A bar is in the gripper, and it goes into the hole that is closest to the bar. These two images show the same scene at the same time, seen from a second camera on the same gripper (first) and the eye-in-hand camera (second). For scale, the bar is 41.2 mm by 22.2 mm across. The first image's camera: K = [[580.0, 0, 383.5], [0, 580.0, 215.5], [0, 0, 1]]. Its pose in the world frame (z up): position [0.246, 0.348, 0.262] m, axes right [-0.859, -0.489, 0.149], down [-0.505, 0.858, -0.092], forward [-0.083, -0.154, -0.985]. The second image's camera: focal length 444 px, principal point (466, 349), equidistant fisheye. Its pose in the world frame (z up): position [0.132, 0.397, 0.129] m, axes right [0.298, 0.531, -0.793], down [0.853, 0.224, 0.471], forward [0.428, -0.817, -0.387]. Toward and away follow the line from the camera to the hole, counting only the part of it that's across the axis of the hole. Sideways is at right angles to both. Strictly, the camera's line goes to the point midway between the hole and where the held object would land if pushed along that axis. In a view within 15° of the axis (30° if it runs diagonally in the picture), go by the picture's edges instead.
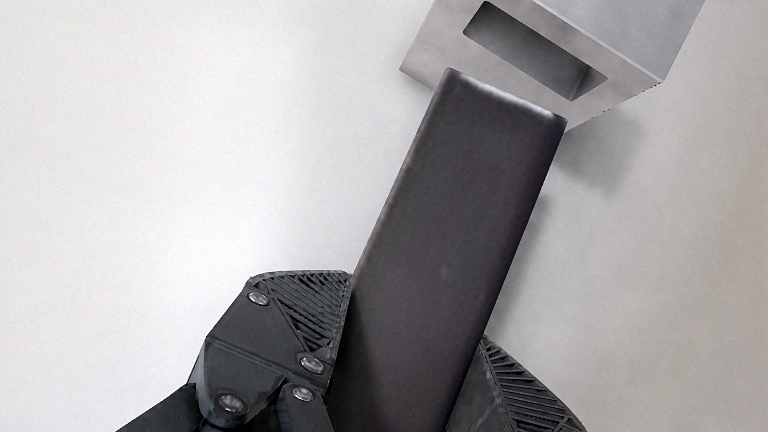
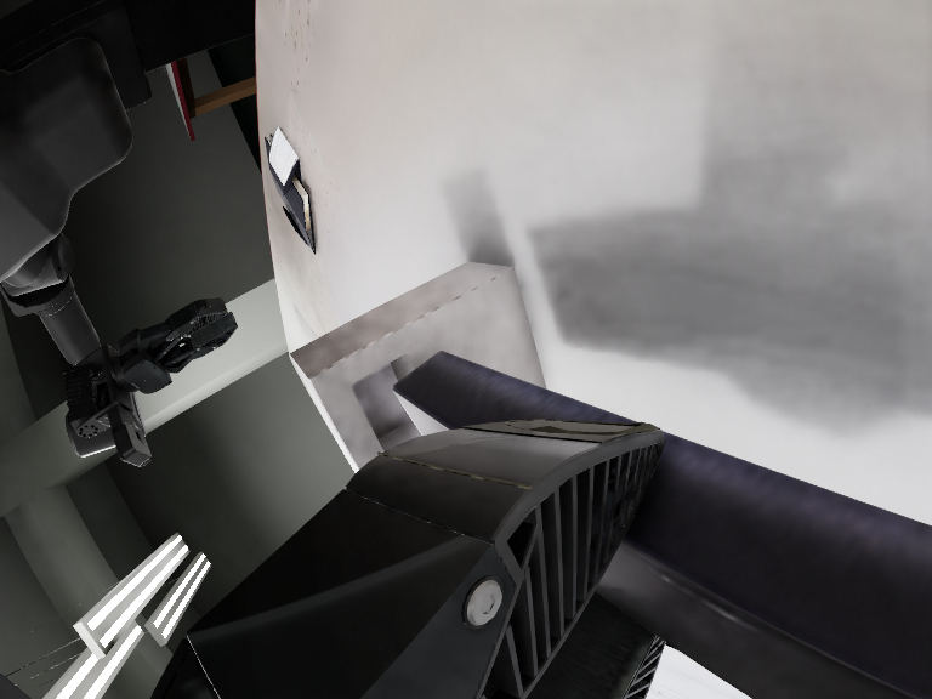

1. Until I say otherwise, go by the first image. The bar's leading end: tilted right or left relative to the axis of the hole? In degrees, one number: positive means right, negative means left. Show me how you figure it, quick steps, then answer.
Leading end at (499, 104)
50 mm back along its center line: (440, 243)
If it were straight, that would be at (425, 237)
The difference has a component of 15.6 px right
At about 3.23 px/mm, that's 15.6 / 3.23 = 4.8 mm
Its back end leans asin(4.8 / 50) = 6° that way, so its leading end points left
So: -6
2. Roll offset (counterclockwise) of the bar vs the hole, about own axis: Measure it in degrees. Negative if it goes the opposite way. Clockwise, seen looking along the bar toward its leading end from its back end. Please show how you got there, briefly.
Across its leading end, its midline runs from (441, 78) to (557, 129)
Matched to the hole, that would run from (443, 75) to (554, 131)
So it's rolled about 7° counterclockwise
So: 7
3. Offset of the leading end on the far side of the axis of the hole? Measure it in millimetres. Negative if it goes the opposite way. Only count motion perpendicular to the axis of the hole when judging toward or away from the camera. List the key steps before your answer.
The first image: leading end at (499, 104), hole at (531, 54)
The second image: leading end at (443, 412), hole at (401, 416)
Let g be the gap along the axis, d the offset away from the first image's camera, and s the offset to the right in the first image
s ≈ -1.3 mm
In the first image it looks 17.9 mm out along the axis: 0.87 g + 0.48 d = 17.9
In the second image it looks -10.6 mm across the axis (down is positive): -0.98 d - 0.2 s = -10.6
Solving: g = 14.5 mm, d = 11.1 mm
So: 11.1
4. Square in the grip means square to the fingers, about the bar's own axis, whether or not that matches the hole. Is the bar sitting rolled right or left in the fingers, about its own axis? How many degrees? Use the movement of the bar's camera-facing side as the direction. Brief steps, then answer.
Across its leading end, its midline runs from (441, 78) to (557, 129)
Square in the fingers, that would run from (442, 76) to (555, 131)
So it's rolled about 5° left
So: Left, 5 deg
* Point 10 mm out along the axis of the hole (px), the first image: (516, 81)
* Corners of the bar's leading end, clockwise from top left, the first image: (447, 64), (570, 118), (546, 139), (436, 91)
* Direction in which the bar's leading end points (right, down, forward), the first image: [0.40, -0.90, 0.17]
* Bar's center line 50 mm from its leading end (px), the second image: (526, 464)
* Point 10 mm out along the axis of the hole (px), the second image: (412, 426)
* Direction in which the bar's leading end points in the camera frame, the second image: [-0.48, -0.16, 0.86]
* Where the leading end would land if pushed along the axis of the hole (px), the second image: (425, 400)
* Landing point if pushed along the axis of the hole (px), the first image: (519, 68)
